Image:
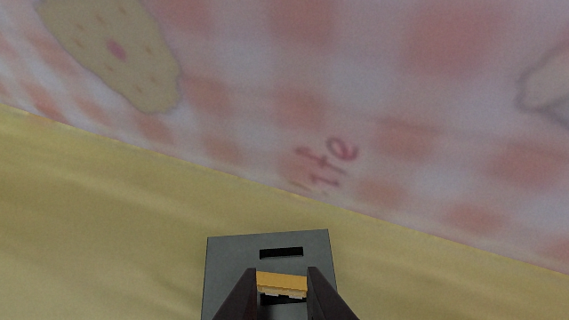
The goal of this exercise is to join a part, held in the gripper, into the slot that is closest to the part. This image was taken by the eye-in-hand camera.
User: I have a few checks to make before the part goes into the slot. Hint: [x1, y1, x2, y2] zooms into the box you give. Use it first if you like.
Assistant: [220, 220, 320, 320]
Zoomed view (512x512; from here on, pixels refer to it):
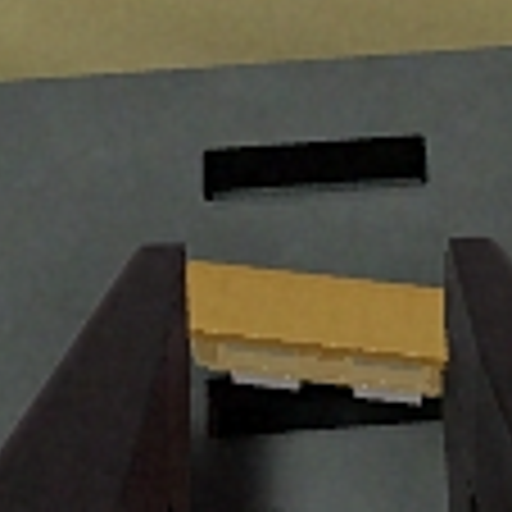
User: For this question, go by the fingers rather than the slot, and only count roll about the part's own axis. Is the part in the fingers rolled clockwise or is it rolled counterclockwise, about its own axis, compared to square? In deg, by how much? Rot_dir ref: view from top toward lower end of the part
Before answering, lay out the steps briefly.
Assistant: Across its lower end, its midline runs from (235, 378) to (420, 400)
Square in the fingers, that would run from (234, 392) to (420, 386)
So it's rolled about 8° clockwise
Answer: Clockwise, 8°
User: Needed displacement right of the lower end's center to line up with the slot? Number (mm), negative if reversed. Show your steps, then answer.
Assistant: Lower end at (327, 389), slot at (327, 399)
Gap along the axis ≈ 6.6 mm
Pushed straight in, it lands at (329, 409)
Its miss has a component of 2.0 px right
Scale that way ≈ 12.87 px/mm
Offset = 2.0 / 12.87 = 0.2 mm
Answer: -0.2
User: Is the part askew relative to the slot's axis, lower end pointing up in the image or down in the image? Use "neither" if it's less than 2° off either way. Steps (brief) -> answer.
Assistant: Lower end at (327, 389)
10 mm back along its center line: (323, 347)
If it were straight, that would be at (323, 356)
The difference has a component of 8.8 px up in the image
At about 15.32 px/mm, that's 8.8 / 15.32 = 0.6 mm
Its top leans asin(0.6 / 10) = 3° that way, so its lower end points down in the image
Answer: Down
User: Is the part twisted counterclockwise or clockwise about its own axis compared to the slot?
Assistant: Clockwise
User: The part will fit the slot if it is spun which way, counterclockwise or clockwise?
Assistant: counterclockwise
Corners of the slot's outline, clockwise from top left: (205, 377), (446, 360), (452, 420), (206, 438)
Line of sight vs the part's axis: 15°
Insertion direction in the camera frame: [0.02, 0.58, 0.81]
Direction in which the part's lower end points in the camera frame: [0.03, 0.63, 0.78]
